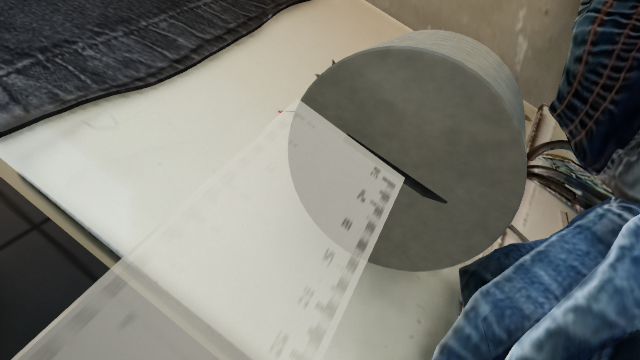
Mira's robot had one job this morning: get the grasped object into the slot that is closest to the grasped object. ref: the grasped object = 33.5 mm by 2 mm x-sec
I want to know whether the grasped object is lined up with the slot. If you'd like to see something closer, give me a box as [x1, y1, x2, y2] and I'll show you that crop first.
[150, 0, 510, 360]
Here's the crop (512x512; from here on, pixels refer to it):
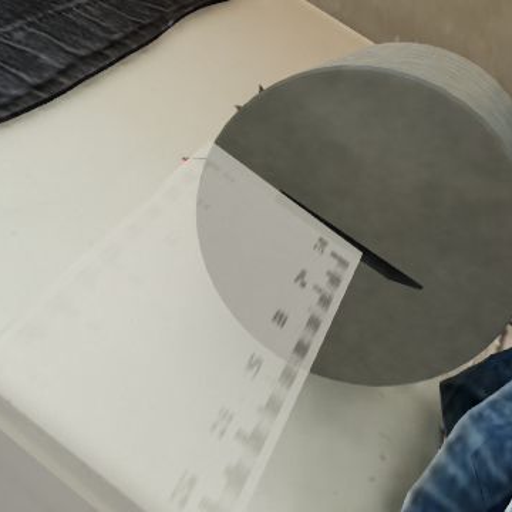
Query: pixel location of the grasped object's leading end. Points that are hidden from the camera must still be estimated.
(283, 200)
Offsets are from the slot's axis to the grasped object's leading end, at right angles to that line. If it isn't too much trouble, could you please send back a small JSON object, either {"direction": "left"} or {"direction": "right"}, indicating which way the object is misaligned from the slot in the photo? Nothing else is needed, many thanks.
{"direction": "left"}
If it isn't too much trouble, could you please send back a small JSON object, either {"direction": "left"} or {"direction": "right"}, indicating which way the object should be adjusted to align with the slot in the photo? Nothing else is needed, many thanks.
{"direction": "right"}
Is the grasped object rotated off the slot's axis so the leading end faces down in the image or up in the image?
up
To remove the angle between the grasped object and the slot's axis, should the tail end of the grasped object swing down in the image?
no
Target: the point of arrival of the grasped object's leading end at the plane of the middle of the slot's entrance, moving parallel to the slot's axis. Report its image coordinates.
(309, 176)
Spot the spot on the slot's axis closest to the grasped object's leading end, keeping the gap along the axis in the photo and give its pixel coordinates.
(325, 273)
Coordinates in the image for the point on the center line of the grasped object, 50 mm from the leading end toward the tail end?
(134, 404)
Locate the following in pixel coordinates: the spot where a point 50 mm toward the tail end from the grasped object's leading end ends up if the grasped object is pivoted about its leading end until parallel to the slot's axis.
(127, 341)
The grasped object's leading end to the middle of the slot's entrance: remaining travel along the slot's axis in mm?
15 mm
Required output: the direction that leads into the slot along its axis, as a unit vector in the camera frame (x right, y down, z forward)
[0.39, -0.38, 0.84]
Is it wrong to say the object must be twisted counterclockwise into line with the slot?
No
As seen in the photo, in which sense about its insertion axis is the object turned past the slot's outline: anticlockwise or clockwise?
clockwise
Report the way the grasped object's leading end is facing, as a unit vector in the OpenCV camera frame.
[0.39, -0.54, 0.74]
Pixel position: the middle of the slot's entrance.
(346, 242)
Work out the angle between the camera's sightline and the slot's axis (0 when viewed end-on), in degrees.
26°
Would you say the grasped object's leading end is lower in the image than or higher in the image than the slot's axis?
higher
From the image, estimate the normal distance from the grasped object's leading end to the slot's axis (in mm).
15 mm
